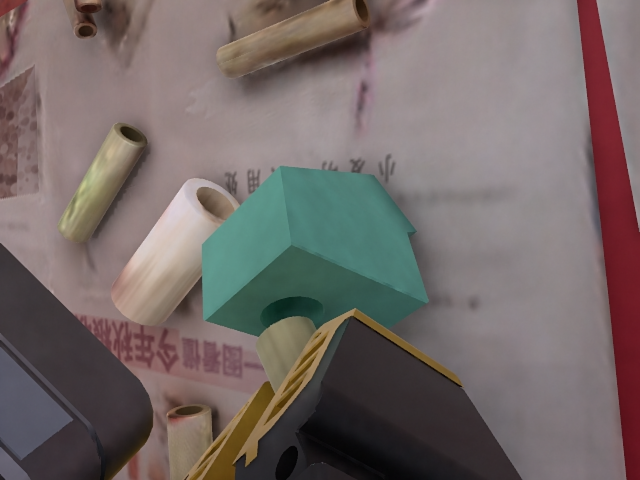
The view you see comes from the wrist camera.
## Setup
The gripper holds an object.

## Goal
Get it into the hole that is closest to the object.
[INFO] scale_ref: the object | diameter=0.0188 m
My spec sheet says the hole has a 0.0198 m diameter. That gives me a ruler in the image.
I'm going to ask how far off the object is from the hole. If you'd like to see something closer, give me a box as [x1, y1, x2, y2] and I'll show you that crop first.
[220, 270, 360, 410]
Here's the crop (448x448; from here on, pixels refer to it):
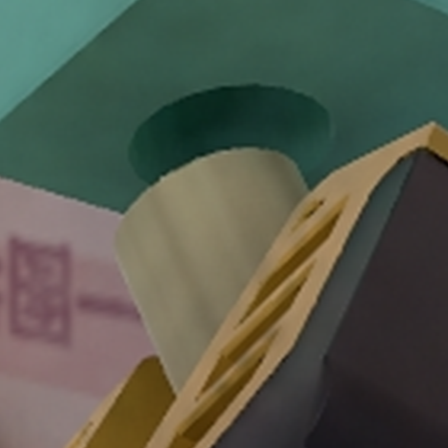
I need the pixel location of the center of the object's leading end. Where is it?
(206, 210)
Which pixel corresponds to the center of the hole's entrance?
(232, 144)
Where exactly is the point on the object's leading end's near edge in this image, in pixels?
(198, 154)
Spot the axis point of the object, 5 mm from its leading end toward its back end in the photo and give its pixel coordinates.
(226, 252)
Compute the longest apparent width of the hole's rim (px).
207
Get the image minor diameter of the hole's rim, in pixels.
112
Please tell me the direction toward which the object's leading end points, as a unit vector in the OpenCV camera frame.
[-0.41, -0.68, 0.60]
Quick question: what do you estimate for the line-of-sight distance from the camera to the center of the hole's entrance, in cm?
17.9 cm
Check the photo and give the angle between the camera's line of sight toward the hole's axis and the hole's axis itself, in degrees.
58
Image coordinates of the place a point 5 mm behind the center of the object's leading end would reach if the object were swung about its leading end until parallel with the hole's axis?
(212, 257)
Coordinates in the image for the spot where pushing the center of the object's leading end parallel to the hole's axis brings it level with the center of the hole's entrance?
(199, 152)
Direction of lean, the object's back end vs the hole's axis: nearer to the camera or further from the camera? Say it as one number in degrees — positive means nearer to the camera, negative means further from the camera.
1
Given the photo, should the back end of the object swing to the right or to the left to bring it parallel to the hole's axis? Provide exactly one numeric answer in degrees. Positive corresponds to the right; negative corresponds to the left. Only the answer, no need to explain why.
-16
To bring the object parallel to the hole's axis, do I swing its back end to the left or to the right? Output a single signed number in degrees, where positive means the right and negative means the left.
-16
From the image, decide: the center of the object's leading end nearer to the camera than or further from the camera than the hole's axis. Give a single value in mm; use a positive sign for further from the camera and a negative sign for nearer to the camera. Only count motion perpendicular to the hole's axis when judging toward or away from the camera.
0.6
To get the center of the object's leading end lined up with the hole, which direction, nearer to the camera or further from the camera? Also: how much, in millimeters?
0.6 mm nearer
